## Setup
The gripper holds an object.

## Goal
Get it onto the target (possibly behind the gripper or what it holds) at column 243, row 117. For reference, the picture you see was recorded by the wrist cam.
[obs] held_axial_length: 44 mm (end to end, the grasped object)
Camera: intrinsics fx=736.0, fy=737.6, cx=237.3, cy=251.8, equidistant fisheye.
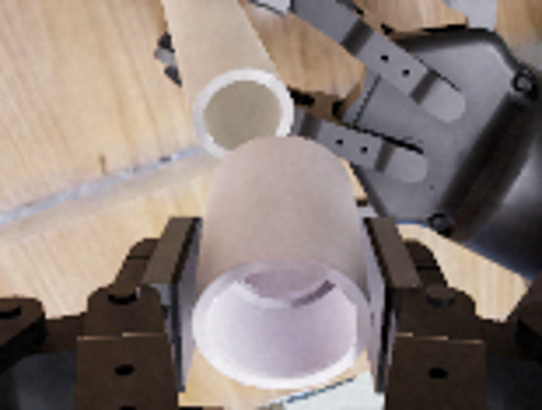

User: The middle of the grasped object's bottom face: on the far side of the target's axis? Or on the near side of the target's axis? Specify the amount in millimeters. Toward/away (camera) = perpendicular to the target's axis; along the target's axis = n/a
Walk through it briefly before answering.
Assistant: Leading end at (280, 198), target at (243, 117)
Gap along the axis ≈ 29.3 mm
Pushed straight on, it lands at (258, 139)
Its miss has a component of 25.9 px to the far side
Scale that way ≈ 3.34 px/mm
Offset = 25.9 / 3.34 = 7.8 mm
So: Far side, 7.8 mm
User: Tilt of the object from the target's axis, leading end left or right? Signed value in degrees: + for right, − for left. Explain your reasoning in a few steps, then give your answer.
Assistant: Leading end at (280, 198)
30 mm back along its center line: (281, 281)
If it were straight, that would be at (311, 278)
The difference has a component of 28.9 px left
At about 5.01 px/mm, that's 28.9 / 5.01 = 5.8 mm
Its rear end leans asin(5.8 / 30) = 11° that way, so its leading end points right
So: 11
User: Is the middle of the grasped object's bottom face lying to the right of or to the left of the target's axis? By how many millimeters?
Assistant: Right, 1.6 mm
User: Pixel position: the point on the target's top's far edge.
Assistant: (259, 158)
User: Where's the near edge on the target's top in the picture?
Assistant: (226, 73)
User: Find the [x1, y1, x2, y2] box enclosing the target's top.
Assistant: [191, 69, 293, 162]
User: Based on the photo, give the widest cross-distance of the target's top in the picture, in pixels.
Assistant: 104 px
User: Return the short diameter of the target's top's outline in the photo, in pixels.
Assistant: 90 px
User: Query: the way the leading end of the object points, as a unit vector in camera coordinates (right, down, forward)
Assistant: [0.04, -0.61, 0.79]
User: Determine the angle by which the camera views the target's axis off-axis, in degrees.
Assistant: 28°
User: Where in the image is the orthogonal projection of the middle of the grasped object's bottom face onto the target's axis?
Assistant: (264, 174)
